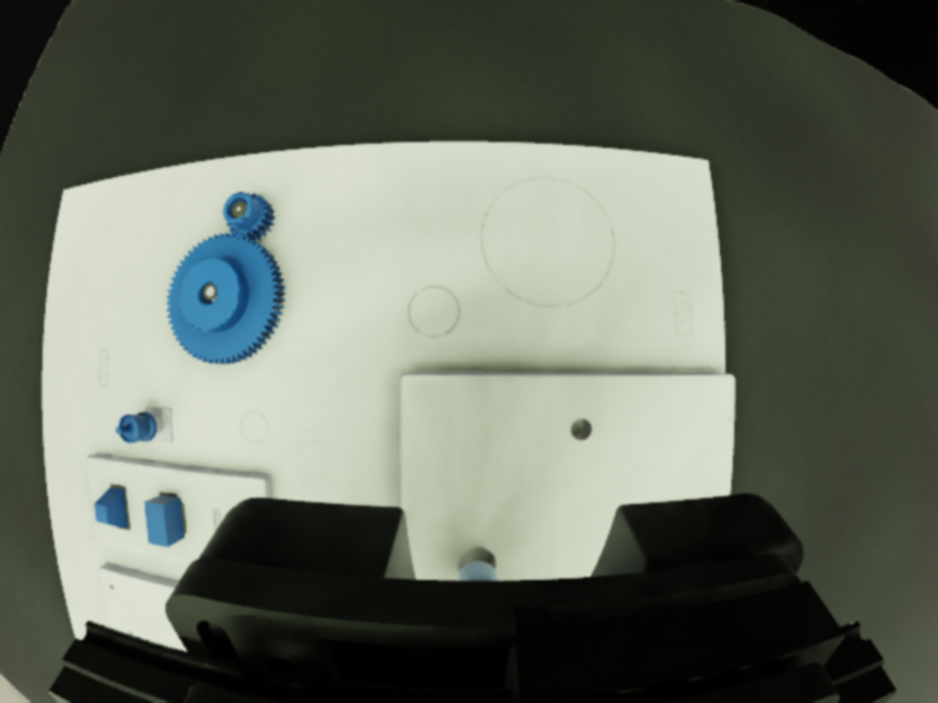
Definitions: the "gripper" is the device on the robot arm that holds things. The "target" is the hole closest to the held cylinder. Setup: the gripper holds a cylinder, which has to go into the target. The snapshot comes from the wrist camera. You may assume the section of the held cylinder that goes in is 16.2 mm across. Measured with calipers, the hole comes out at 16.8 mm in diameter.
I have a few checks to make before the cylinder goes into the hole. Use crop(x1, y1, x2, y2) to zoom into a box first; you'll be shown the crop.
crop(400, 490, 550, 640)
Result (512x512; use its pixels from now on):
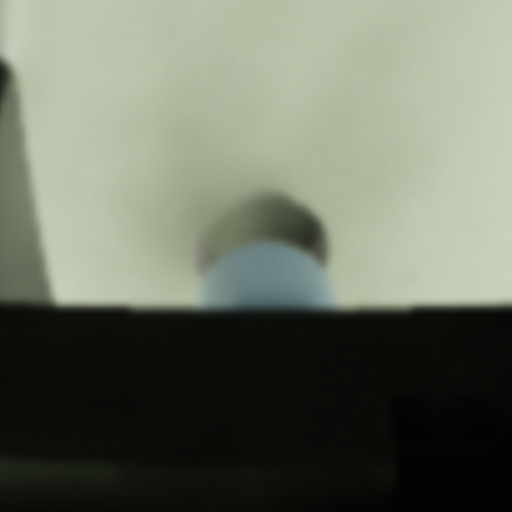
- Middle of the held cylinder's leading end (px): [265, 304]
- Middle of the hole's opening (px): [261, 253]
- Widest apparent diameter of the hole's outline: 134 px
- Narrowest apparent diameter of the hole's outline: 119 px
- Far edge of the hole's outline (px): [263, 312]
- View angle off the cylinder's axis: 16.4°
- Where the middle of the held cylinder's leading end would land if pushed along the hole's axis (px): [263, 251]
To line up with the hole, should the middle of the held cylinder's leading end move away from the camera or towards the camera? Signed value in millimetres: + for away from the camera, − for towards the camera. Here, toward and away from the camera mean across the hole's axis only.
0.2
